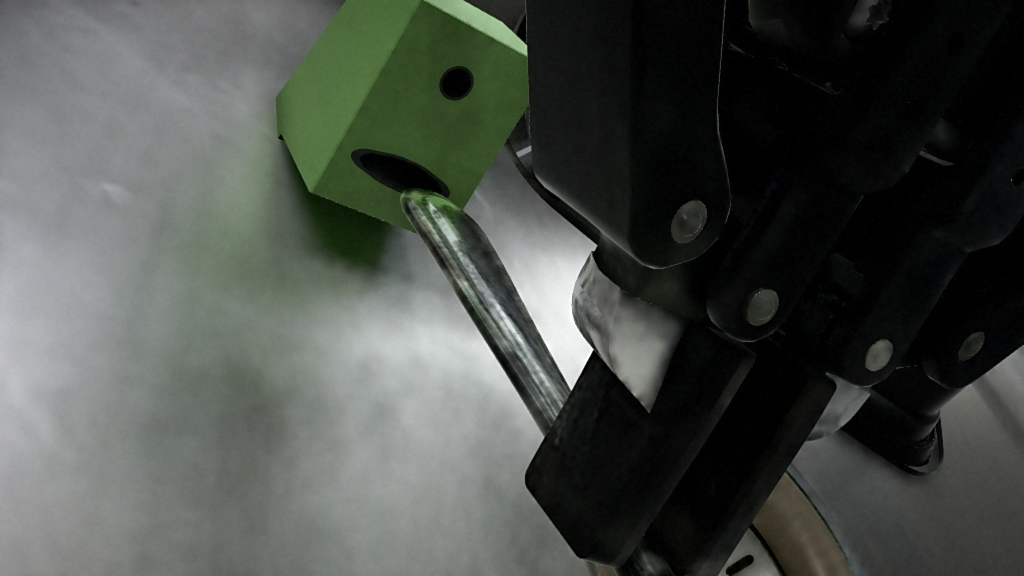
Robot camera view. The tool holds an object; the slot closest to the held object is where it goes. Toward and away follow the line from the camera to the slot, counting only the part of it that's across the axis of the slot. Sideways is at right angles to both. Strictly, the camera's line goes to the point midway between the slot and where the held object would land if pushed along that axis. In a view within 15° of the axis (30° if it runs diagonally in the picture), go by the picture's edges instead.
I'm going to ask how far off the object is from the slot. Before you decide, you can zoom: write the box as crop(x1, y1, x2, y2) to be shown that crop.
crop(210, 100, 530, 420)
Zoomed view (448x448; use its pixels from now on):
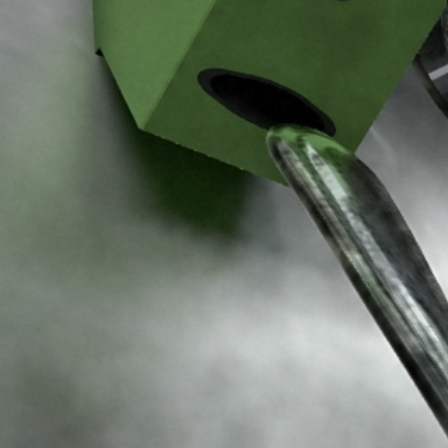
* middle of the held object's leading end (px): [309, 133]
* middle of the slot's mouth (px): [268, 105]
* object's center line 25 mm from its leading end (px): [358, 220]
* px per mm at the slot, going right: 5.9
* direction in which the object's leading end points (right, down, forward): [-0.35, -0.57, 0.74]
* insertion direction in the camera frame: [-0.37, -0.53, 0.77]
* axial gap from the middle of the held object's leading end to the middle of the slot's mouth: 16 mm
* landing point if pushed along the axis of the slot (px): [279, 90]
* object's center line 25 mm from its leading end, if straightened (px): [361, 212]
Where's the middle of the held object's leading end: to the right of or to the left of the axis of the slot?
right
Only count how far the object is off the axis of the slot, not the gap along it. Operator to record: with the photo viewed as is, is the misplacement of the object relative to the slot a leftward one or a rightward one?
Rightward
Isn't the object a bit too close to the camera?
Yes
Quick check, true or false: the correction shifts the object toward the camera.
False
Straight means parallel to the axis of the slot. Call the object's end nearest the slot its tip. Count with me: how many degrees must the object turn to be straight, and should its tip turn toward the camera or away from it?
2 degrees, away from the camera.
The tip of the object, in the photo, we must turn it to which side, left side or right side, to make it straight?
left
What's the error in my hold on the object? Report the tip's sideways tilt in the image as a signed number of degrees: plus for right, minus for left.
2°
